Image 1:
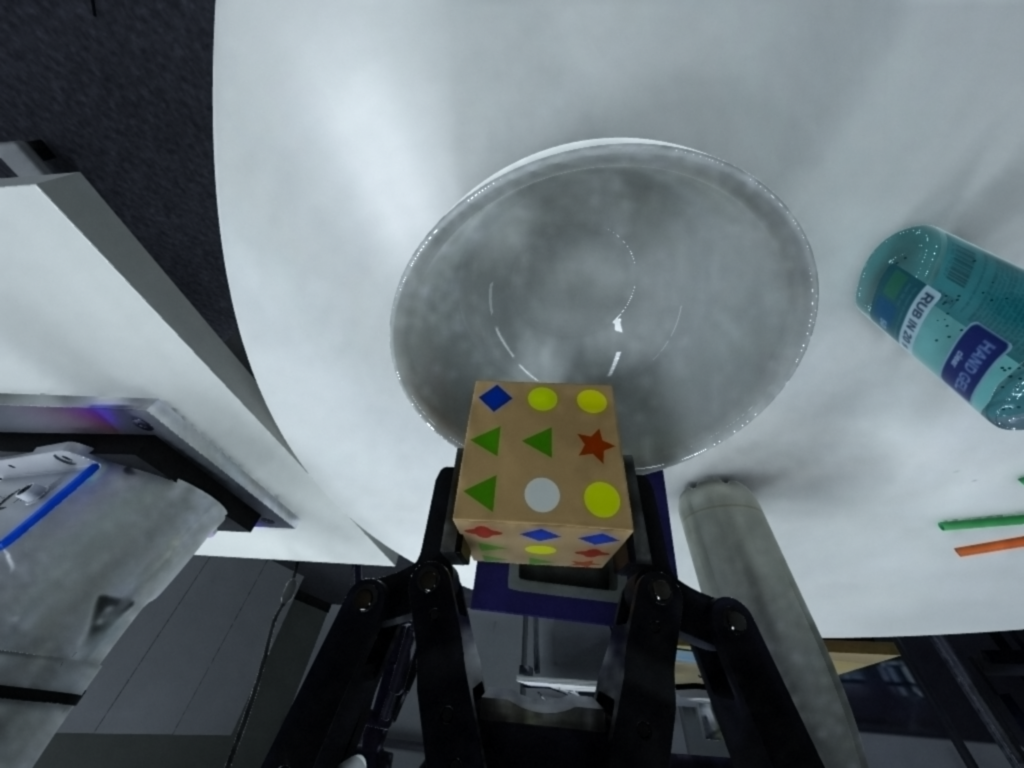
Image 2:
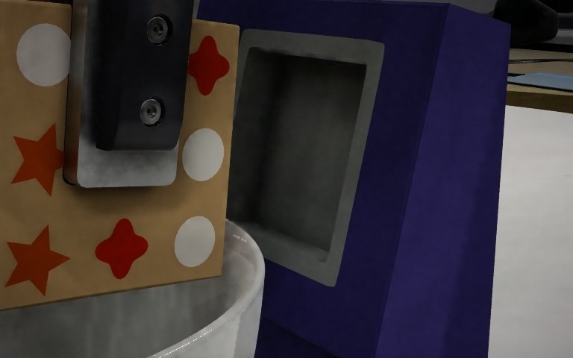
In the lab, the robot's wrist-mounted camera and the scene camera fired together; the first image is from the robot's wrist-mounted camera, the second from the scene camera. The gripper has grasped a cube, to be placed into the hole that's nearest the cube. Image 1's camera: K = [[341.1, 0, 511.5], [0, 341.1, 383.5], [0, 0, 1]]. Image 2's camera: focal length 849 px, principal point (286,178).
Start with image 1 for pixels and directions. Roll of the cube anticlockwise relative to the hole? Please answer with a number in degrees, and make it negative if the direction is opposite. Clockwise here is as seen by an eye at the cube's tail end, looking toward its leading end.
3
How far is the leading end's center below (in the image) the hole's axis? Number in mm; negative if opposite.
-3.4
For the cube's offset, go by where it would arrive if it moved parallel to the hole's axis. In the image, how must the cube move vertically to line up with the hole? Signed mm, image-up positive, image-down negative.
-3.4 mm
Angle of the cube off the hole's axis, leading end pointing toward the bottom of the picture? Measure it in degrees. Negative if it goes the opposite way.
7
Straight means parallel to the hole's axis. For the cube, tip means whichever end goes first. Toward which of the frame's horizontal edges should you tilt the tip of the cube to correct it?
Toward the top edge
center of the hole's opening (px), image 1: (569,530)
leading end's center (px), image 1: (538,500)
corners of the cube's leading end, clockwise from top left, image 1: (486,447), (591,450), (603,568), (473,562)
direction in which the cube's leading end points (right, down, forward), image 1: [0.04, 0.63, 0.77]
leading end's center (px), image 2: (159,138)
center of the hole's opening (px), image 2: (284,146)
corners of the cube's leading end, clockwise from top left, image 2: (100,19), (245,24), (227,276), (90,229)
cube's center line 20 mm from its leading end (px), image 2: (85,139)
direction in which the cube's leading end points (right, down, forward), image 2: [0.70, -0.05, 0.72]
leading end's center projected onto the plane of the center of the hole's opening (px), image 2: (345,165)
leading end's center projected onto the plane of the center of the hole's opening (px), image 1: (523,524)
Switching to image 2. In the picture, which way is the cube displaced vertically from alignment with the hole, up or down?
Down
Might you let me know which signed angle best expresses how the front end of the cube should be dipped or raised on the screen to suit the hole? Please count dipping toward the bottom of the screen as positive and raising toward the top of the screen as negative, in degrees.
+7°
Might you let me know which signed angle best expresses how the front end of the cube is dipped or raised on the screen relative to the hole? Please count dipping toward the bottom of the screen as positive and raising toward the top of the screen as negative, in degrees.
-7°
